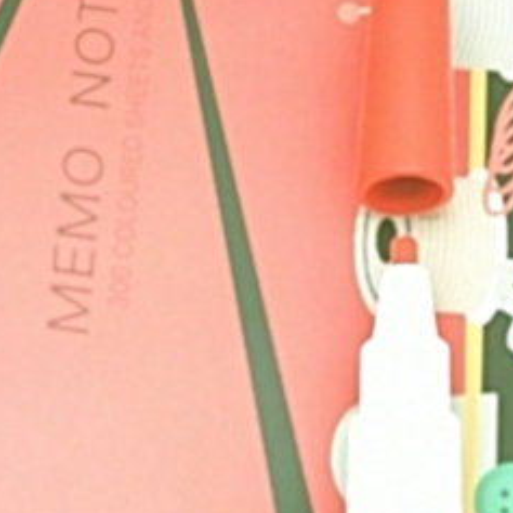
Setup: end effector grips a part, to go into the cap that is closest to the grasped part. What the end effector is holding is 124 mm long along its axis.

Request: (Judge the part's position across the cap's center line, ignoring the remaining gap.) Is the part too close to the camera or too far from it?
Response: Too close

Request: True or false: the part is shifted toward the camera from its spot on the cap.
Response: True

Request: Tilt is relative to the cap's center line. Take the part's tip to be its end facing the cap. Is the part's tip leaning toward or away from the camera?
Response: It's leaning away from the camera.

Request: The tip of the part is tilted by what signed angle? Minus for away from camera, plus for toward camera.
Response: -4°
